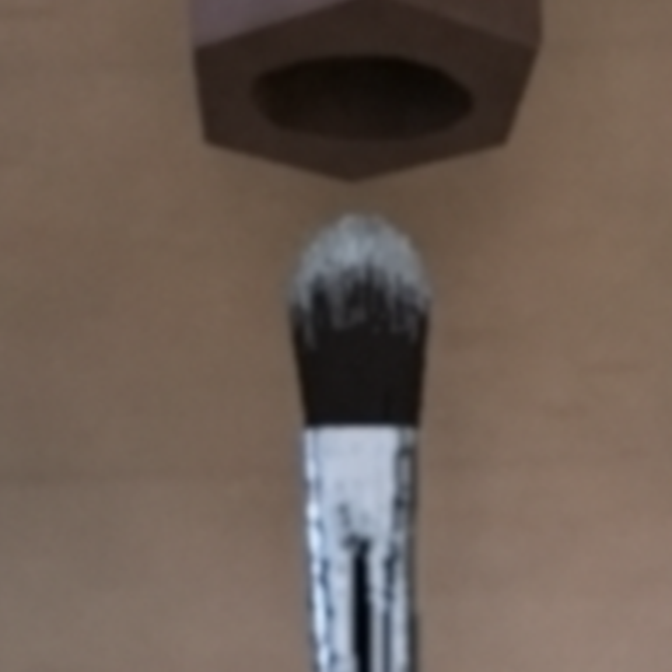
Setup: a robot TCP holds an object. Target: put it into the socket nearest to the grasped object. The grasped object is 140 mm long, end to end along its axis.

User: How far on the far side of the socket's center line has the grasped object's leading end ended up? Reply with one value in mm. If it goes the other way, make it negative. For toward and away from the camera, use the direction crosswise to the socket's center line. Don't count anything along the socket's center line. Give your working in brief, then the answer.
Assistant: Leading end at (356, 213), socket at (361, 100)
Gap along the axis ≈ 8.3 mm
Pushed straight in, it lands at (354, 100)
Its miss has a component of 0.1 px to the near side
Scale that way ≈ 7.13 px/mm
Offset = 0.1 / 7.13 = 0.0 mm
So: 0.0
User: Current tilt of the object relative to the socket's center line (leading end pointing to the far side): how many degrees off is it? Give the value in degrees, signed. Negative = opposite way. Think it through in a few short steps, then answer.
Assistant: If it were straight, the object would be seen about 66° from end-on
It's seen about 74° from end-on
Its tail end leans 74 - 66 = 8° to the far side, so its leading end points to the near side
So: -8
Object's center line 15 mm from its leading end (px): (360, 428)
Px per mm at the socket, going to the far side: 7.1
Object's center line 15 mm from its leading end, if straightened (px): (359, 422)
